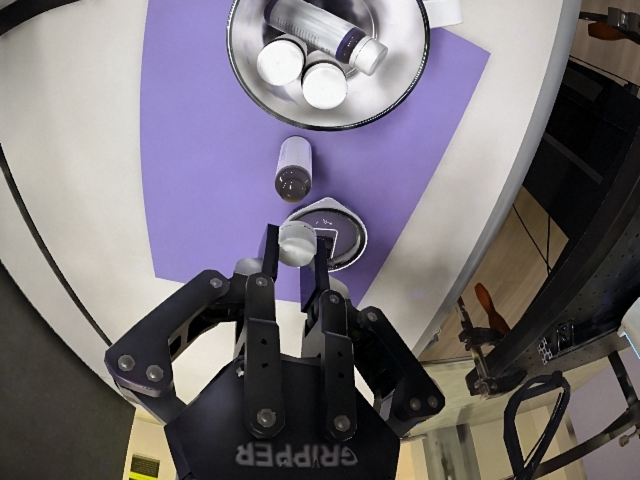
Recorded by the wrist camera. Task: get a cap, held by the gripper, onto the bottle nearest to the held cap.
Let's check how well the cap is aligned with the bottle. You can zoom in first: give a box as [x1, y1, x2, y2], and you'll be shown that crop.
[240, 140, 370, 270]
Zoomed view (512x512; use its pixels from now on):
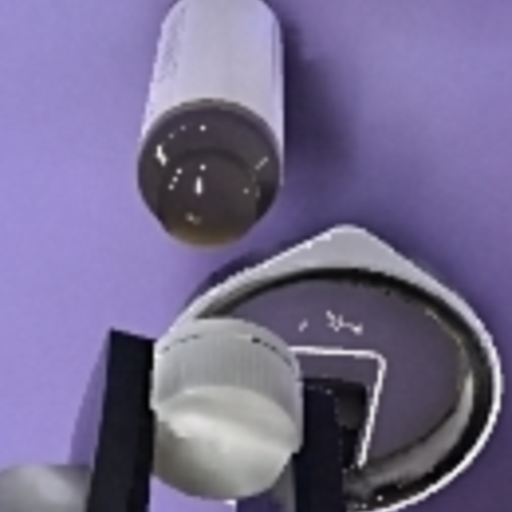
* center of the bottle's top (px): (206, 208)
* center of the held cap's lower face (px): (221, 377)
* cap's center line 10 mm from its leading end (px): (219, 428)
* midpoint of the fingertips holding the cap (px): (201, 411)
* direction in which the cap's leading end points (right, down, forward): [-0.04, -0.68, 0.73]
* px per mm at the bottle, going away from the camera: 5.3
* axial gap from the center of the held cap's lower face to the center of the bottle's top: 35 mm
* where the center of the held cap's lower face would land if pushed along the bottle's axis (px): (227, 233)
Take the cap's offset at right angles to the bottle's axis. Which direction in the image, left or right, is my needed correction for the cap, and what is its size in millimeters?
Left, 3 mm
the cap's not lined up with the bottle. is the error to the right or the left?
to the right
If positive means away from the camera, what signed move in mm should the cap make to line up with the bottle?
-5 mm
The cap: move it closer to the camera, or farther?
Closer
